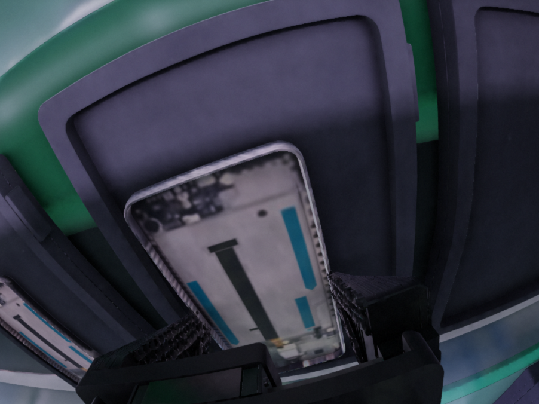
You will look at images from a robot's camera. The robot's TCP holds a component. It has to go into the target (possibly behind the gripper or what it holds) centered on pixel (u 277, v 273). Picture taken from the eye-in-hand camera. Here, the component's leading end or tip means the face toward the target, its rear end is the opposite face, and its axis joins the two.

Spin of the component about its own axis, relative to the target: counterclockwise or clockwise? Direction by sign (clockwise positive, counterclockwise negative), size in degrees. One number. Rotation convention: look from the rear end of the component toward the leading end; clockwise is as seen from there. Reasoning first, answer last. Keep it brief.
Across its leading end, its midline runs from [201, 313] to [330, 277]
Matched to the target, that would run from [200, 311] to [330, 278]
So it's rolled about 2° counterclockwise
So: -2
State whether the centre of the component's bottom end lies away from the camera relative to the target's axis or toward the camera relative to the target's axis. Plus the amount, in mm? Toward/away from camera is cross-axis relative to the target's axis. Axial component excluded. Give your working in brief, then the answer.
Leading end at [263, 296], target at [277, 273]
Gap along the axis ≈ 6.2 mm
Pushed straight in, it lands at [263, 288]
Its miss has a component of 13.8 px away from the camera
Scale that way ≈ 1.24 px/mm
Offset = 13.8 / 1.24 = 11.1 mm
So: 11.1 mm away
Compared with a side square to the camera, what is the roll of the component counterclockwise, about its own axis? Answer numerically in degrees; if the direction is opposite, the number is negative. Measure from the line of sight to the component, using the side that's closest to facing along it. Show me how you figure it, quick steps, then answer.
Across its leading end, its midline runs from [201, 313] to [330, 277]
Square to the camera, that would run from [196, 304] to [330, 286]
So it's rolled about 12° counterclockwise
So: 12
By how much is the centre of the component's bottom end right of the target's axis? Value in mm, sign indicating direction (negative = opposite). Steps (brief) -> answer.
Leading end at [263, 296], target at [277, 273]
Gap along the axis ≈ 6.2 mm
Pushed straight in, it lands at [263, 288]
Its miss has a component of 15.1 px left
Scale that way ≈ 1.81 px/mm
Offset = 15.1 / 1.81 = 8.3 mm
So: -8.3
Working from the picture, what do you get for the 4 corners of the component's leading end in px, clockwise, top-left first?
[120, 197], [295, 133], [343, 346], [248, 371]
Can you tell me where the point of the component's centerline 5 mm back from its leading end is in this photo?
[264, 303]
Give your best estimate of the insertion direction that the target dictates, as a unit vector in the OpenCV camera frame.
[-0.02, -0.59, 0.81]
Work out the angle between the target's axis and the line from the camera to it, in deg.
45
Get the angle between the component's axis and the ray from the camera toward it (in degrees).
50
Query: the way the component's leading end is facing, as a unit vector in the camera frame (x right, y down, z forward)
[-0.08, -0.60, 0.80]
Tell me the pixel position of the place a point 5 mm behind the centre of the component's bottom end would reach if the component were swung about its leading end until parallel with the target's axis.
[264, 303]
